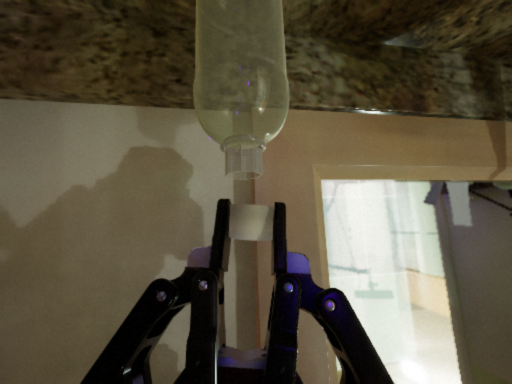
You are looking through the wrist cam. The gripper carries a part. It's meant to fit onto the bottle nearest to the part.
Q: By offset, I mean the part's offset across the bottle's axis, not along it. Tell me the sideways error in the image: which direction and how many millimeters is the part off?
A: Right, 4.6 mm

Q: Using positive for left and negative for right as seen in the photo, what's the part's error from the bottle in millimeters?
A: -4.6 mm

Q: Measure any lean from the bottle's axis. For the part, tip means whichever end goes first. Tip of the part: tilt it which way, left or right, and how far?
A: 5° to the left
